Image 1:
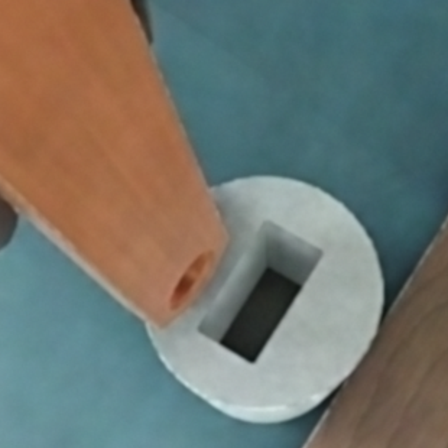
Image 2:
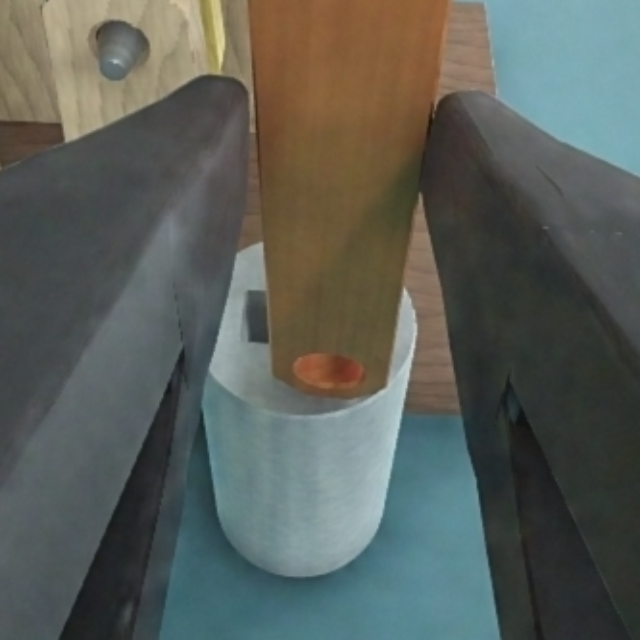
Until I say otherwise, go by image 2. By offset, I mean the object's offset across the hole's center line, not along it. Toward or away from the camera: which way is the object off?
Toward the camera

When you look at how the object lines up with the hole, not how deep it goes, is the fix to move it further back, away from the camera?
Yes

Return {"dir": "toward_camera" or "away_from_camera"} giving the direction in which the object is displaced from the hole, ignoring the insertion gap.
{"dir": "toward_camera"}

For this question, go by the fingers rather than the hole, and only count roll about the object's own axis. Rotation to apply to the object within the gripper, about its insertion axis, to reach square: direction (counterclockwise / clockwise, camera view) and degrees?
counterclockwise, 4°

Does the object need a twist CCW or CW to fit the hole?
It needs a 4° twist CCW.

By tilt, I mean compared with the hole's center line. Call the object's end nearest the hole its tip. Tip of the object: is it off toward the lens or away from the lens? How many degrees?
Away from the lens, 5°

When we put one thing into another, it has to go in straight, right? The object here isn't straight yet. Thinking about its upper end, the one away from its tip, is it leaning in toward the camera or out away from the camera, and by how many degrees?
In toward the camera, 5 degrees.

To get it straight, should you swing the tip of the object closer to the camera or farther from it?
closer

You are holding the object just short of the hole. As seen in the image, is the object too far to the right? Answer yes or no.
Yes
